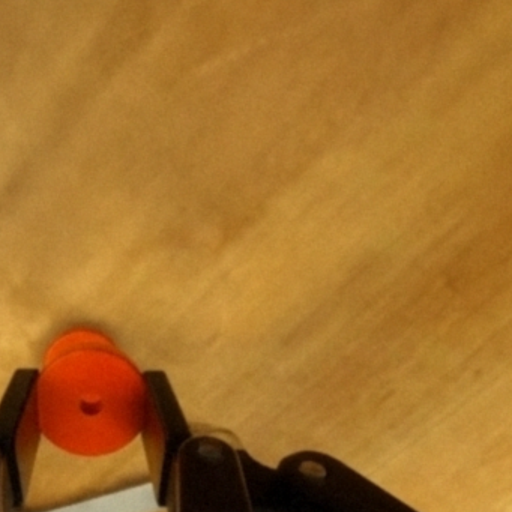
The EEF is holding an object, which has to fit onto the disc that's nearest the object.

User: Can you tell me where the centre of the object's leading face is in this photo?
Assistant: [91, 394]

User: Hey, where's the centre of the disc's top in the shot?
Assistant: [83, 371]

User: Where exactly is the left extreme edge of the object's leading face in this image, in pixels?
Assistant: [36, 390]

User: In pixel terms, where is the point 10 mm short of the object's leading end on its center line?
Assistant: [91, 406]

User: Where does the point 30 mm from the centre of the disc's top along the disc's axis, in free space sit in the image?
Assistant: [80, 395]

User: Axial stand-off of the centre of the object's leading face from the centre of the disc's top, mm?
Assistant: 42.1 mm

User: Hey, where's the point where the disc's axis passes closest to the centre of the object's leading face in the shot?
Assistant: [78, 409]

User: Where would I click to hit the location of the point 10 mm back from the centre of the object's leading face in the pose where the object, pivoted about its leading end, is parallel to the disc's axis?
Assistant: [91, 406]

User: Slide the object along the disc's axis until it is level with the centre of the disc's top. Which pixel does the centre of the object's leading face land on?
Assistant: [93, 359]

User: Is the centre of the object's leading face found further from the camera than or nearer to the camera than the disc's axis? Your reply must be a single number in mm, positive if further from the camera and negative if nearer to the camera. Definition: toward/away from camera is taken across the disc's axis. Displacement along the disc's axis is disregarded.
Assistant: -5.7
